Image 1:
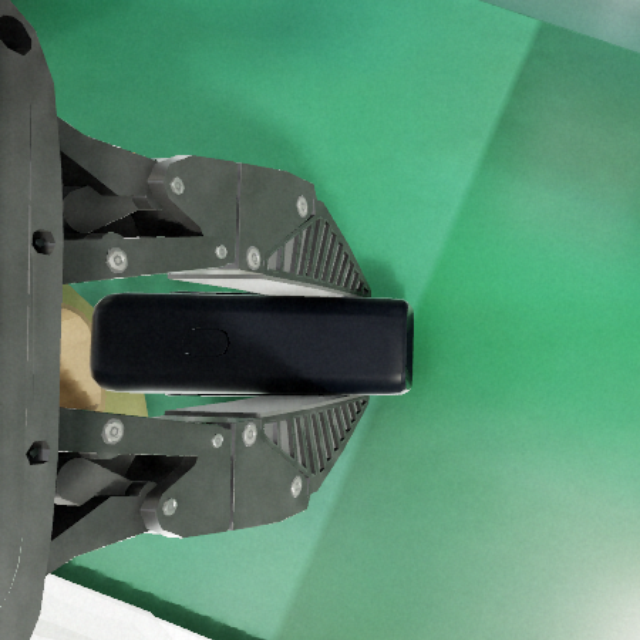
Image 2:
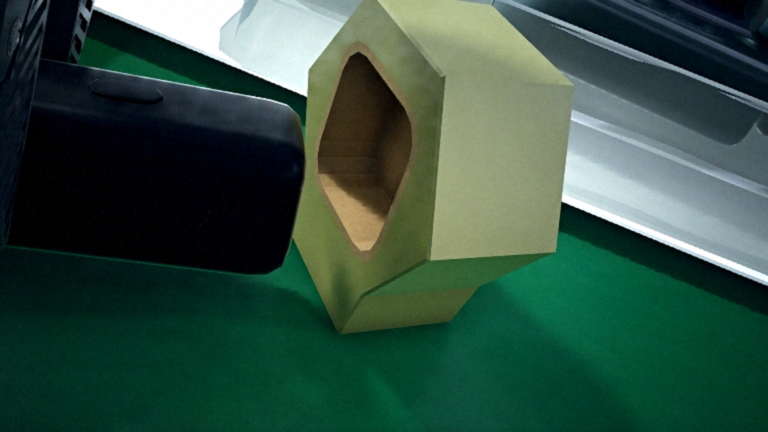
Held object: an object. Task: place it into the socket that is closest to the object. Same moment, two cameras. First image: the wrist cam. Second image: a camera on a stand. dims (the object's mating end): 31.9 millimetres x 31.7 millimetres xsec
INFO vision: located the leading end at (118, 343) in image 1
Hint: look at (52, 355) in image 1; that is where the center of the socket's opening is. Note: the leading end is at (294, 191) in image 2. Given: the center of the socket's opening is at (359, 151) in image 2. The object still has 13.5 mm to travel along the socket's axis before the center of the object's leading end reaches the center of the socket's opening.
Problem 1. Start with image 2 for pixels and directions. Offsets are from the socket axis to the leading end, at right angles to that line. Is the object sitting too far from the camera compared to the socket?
Yes
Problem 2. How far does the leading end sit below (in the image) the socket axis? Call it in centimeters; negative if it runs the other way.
0.87
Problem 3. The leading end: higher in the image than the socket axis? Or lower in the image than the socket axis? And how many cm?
lower, 0.87 cm
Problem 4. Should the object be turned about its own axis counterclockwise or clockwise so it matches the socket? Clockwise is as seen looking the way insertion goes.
clockwise
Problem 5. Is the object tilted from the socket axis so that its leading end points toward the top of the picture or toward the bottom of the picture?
down
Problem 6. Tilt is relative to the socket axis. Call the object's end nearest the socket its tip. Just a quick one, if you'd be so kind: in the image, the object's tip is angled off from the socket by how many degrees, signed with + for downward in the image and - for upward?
+9°
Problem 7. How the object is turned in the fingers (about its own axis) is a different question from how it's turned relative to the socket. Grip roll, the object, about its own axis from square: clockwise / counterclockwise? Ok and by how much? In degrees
clockwise, 3°
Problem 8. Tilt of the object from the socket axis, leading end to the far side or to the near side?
near side
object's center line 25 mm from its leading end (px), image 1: (196, 344)
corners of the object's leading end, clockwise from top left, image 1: (88, 295), (147, 305), (143, 384), (83, 386)
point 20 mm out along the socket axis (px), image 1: (118, 336)
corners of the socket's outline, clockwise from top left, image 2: (353, 38), (421, 131), (366, 266), (311, 167)
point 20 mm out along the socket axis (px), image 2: (274, 150)
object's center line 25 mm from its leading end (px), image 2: (176, 173)
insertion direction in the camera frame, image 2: [0.87, -0.03, 0.50]
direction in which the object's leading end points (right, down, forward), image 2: [0.96, 0.14, 0.25]
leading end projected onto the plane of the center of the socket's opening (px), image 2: (350, 190)
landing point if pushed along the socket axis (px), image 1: (76, 355)
